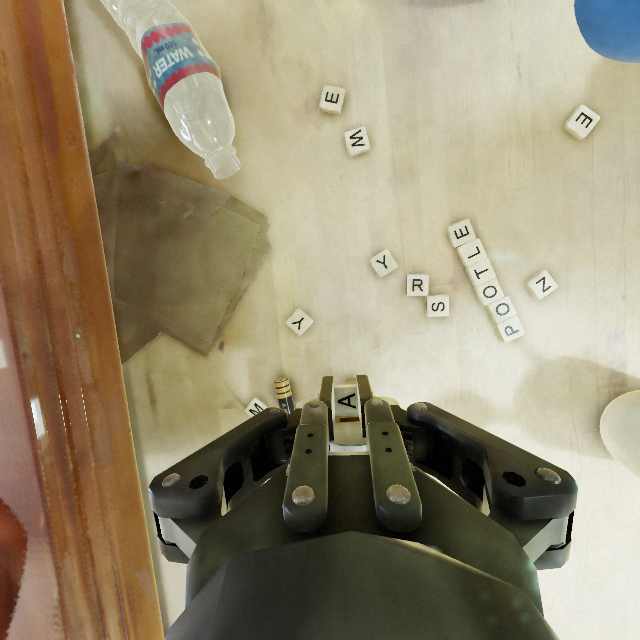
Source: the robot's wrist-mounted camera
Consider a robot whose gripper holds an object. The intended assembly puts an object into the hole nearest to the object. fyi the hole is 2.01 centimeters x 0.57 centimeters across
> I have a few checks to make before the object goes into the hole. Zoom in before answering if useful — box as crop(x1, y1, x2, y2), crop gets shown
crop(310, 360, 410, 460)
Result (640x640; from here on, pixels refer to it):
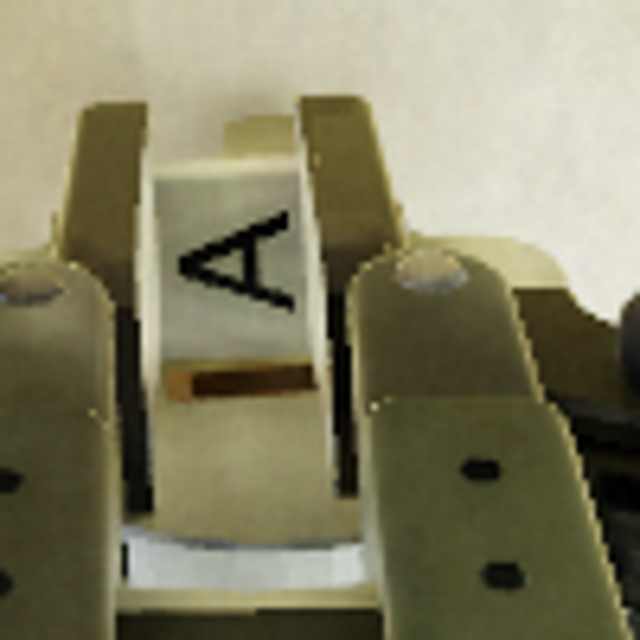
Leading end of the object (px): (235, 351)
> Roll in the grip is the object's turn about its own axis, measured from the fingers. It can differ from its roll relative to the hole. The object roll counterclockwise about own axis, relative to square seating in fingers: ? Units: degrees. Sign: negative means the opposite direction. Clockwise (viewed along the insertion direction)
1
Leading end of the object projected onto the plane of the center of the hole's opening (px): (238, 384)
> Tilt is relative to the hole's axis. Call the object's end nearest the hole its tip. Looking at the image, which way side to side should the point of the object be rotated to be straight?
Right
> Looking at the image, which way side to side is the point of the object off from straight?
Left
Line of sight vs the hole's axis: 65 deg
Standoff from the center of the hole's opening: 3.4 mm
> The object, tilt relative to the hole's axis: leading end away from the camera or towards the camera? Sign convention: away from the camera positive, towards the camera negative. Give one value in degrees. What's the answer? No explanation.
1
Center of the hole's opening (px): (291, 378)
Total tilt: 3 deg
